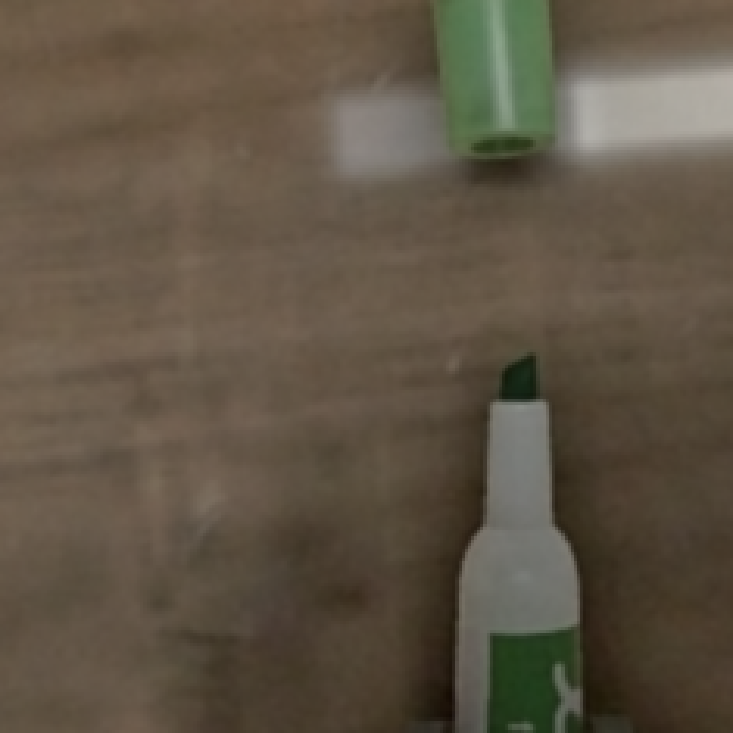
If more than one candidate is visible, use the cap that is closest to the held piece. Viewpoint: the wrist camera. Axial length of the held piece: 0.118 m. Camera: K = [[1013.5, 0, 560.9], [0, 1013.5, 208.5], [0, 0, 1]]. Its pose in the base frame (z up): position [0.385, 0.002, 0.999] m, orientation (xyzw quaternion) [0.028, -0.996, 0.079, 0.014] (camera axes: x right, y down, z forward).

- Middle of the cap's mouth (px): [503, 145]

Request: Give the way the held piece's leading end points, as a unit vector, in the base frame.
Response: [0.06, -1.00, -0.01]
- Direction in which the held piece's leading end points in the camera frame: [-0.01, -0.99, 0.16]
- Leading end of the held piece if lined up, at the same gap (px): [521, 353]

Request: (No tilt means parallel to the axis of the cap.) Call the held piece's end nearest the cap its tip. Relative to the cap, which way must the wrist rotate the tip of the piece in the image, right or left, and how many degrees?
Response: Left, 5.1 degrees

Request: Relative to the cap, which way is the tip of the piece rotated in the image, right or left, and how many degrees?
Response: Right, 5.1 degrees

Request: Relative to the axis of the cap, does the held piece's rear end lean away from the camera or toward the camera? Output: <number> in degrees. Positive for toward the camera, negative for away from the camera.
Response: 0.2
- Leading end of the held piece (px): [524, 353]
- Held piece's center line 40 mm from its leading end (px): [525, 659]

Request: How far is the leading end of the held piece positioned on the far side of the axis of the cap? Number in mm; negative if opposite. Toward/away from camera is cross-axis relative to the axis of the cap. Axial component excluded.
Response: -0.3
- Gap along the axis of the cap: 29.7 mm
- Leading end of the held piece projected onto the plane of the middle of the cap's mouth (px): [506, 145]

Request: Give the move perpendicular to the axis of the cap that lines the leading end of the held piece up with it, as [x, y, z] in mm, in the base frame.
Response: [0.4, 0.1, -0.3]

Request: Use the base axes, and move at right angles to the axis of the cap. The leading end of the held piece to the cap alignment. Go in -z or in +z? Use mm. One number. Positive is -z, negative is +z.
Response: 0.3
